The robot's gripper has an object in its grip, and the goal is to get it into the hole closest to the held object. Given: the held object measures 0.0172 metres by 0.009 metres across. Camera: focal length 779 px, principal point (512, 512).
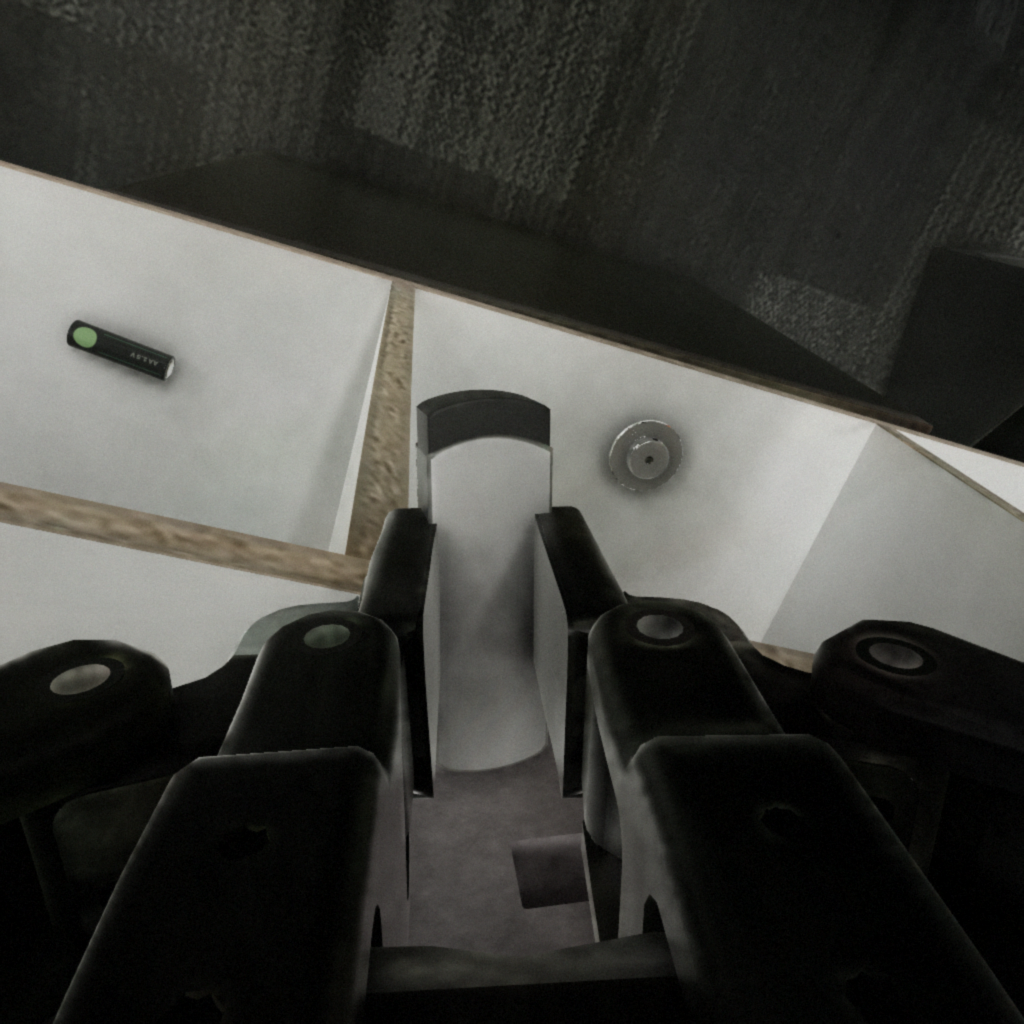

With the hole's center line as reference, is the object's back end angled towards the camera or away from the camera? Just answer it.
Away

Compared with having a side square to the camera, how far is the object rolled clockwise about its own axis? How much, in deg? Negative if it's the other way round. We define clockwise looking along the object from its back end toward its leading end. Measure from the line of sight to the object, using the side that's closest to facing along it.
-14

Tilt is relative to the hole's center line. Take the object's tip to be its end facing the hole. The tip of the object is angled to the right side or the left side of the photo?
It is angled to the right side.

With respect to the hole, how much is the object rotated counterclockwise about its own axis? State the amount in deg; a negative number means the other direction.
7

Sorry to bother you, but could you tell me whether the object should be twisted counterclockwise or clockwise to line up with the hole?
Clockwise

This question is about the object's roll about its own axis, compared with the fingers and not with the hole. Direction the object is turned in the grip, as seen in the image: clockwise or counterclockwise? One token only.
counterclockwise

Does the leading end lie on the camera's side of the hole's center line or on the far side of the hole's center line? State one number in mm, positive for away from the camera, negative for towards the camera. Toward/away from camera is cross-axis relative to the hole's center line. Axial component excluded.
12

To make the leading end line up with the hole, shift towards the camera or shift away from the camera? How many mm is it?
12 mm towards

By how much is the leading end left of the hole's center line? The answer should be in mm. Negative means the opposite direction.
15
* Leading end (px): (485, 753)
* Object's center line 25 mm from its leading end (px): (484, 603)
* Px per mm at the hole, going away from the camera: 5.9
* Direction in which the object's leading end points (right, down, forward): [0.00, 0.96, 0.29]
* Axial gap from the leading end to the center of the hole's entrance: 9 mm
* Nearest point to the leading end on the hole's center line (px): (586, 820)
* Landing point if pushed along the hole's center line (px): (485, 797)
